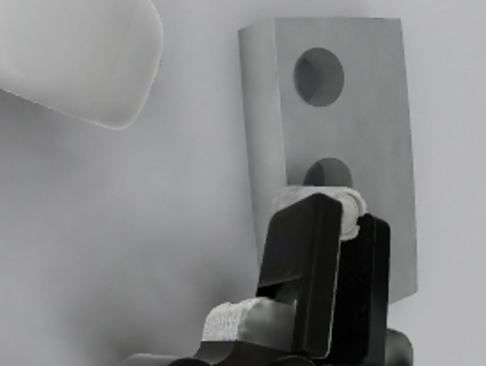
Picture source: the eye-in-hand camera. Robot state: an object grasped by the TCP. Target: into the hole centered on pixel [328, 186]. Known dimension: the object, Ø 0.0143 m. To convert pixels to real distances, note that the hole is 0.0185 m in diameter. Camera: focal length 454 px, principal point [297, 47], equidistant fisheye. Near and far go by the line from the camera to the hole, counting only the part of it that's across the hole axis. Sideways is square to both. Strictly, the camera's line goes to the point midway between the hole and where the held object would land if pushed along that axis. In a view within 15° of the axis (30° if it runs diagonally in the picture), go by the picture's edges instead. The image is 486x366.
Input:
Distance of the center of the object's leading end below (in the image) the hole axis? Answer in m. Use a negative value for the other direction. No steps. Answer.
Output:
+0.0100

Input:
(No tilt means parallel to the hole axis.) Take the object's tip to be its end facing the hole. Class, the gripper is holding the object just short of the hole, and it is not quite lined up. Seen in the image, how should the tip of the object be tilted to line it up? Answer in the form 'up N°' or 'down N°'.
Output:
up 8°

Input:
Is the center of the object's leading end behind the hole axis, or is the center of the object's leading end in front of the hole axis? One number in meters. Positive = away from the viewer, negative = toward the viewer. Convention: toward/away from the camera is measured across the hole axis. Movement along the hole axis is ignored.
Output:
-0.0110

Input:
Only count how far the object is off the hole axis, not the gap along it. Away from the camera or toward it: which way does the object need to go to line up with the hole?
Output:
away

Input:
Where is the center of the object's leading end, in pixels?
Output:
[291, 209]

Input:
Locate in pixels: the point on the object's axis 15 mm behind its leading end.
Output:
[318, 211]

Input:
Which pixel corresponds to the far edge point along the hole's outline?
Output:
[350, 194]

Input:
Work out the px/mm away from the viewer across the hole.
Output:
2.7

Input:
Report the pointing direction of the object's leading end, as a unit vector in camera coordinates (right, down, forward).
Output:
[-0.49, 0.25, 0.83]

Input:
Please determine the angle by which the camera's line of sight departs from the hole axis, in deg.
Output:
34

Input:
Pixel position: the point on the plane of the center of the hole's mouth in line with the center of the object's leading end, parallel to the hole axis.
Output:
[289, 208]

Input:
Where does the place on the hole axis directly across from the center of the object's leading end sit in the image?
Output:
[330, 187]

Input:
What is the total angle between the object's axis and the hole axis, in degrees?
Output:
8
